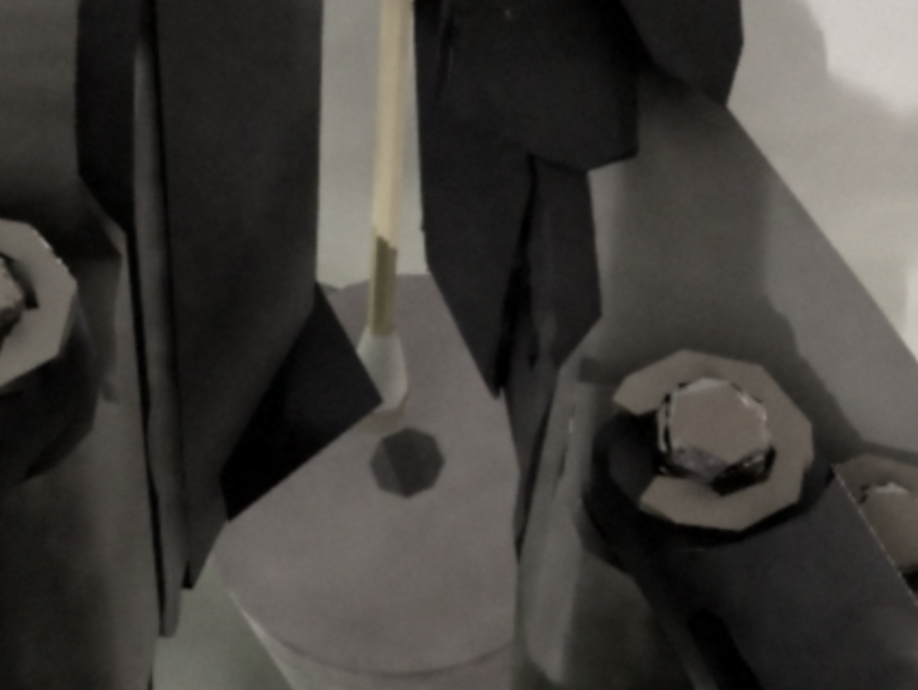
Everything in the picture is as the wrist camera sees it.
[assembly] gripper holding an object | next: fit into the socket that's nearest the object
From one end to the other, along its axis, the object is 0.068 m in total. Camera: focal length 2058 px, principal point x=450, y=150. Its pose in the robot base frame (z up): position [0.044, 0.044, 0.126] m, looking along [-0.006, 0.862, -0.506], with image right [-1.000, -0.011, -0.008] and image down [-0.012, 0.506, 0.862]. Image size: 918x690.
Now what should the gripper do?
Swing the object's back end 14° left and 9° to the near side, pivoting on its leading end. Shift the object 1.3 mm right and 2.9 mm to the far side. Then slide it straight in.
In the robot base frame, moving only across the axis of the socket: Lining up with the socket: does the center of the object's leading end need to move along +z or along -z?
-z
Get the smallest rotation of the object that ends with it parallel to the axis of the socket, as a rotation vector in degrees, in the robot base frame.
[-13, -2, 10]
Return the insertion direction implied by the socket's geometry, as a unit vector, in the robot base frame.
[-0.13, 0.99, 0.00]
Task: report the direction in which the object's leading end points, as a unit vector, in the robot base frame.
[0.04, 0.98, 0.22]
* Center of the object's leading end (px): x=375, y=422
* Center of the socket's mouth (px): x=407, y=462
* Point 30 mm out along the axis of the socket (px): x=355, y=321
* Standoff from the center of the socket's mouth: 17.0 mm
